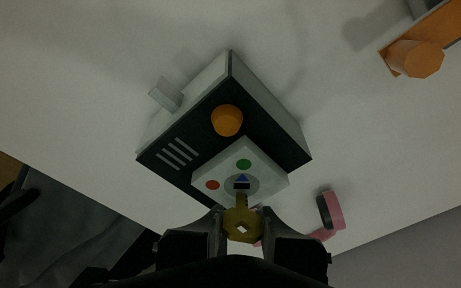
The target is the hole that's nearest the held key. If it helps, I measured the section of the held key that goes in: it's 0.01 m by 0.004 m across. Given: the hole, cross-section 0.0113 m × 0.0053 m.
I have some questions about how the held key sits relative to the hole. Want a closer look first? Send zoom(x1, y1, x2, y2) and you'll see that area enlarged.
zoom(190, 180, 290, 280)
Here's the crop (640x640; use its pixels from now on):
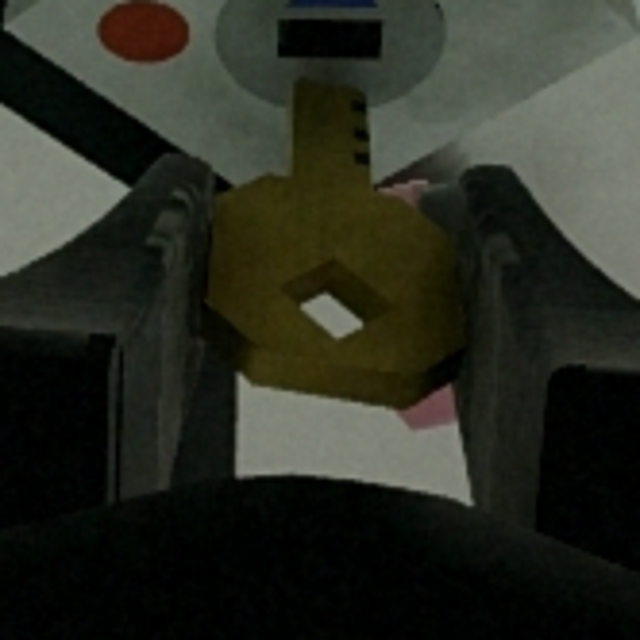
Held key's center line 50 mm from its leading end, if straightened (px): (340, 440)
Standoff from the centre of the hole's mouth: 1.1 mm
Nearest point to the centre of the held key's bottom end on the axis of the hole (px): (330, 45)
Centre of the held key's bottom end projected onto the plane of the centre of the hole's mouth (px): (326, 81)
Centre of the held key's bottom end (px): (326, 88)
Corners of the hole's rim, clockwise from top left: (284, 22), (378, 24), (375, 56), (282, 54)
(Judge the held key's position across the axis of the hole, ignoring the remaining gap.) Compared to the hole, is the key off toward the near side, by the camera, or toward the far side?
Toward the far side, 8.1 mm.
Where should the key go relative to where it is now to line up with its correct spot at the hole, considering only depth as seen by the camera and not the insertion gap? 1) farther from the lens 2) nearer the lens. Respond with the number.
2
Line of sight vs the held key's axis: 33 degrees
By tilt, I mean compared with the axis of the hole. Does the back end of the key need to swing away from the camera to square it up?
Yes
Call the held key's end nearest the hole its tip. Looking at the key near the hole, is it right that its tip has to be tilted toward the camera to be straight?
Yes
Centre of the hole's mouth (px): (330, 39)
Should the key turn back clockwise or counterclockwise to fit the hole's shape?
counterclockwise
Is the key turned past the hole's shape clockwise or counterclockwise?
clockwise
